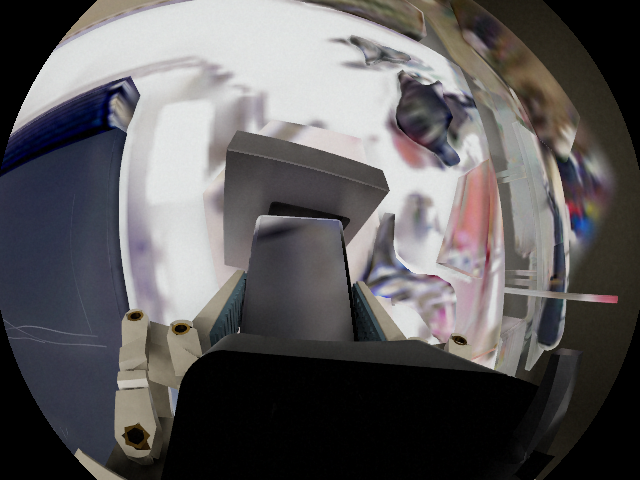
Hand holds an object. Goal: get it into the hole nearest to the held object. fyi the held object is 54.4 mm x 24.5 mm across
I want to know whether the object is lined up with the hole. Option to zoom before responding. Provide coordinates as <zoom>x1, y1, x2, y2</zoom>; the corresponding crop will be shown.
<zoom>200, 180, 400, 380</zoom>
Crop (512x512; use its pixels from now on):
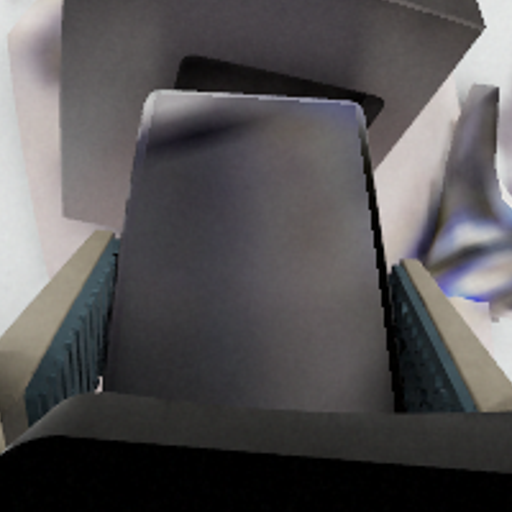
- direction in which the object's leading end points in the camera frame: [-0.05, -0.76, 0.64]
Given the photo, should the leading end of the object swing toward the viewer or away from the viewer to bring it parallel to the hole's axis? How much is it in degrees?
5° toward
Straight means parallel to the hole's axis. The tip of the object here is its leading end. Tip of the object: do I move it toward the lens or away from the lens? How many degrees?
Toward the lens, 5°
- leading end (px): x=252, y=124
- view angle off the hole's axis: 50°
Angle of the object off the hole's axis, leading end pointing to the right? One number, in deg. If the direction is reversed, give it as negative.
-1
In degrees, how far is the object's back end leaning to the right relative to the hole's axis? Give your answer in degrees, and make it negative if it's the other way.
1
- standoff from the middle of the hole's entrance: 6.6 mm
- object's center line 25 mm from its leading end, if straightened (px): x=249, y=207
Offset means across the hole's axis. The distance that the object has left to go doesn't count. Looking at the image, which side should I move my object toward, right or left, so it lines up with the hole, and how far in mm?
Right, 5.9 mm
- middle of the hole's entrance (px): x=275, y=106
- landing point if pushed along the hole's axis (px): x=253, y=104
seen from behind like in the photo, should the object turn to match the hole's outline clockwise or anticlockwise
clockwise
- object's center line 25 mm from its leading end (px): x=251, y=202
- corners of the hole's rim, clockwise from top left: x=183, y=52, x=389, y=98, x=352, y=151, x=167, y=115
